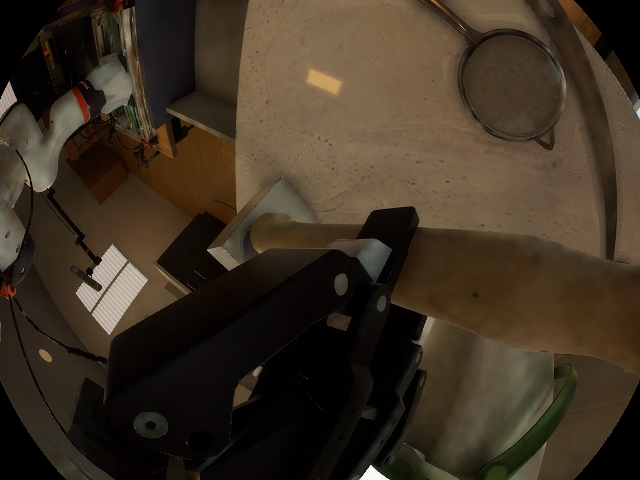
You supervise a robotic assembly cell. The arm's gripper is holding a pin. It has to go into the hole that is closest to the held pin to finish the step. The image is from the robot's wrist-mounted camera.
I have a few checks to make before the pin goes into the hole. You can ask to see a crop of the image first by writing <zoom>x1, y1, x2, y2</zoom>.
<zoom>200, 100, 400, 300</zoom>
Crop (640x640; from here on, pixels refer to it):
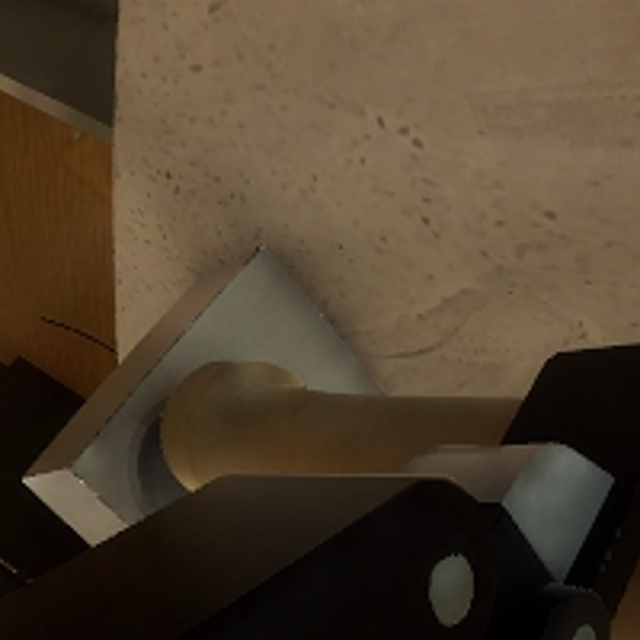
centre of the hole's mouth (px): (195, 468)
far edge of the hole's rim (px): (247, 456)
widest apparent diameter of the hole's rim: 130 px
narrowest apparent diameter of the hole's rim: 110 px
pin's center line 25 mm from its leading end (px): (263, 438)
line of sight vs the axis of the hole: 30 deg
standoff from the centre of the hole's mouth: 0.023 m
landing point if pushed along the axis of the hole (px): (182, 438)
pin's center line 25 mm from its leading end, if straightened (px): (274, 416)
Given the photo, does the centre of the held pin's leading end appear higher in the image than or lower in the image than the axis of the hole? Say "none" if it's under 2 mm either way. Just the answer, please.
higher
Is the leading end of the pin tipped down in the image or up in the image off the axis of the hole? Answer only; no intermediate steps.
up
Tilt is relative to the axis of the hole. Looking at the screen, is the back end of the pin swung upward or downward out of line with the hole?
downward
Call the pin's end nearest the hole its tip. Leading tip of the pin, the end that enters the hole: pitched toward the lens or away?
Away
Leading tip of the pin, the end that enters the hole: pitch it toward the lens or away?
Toward the lens
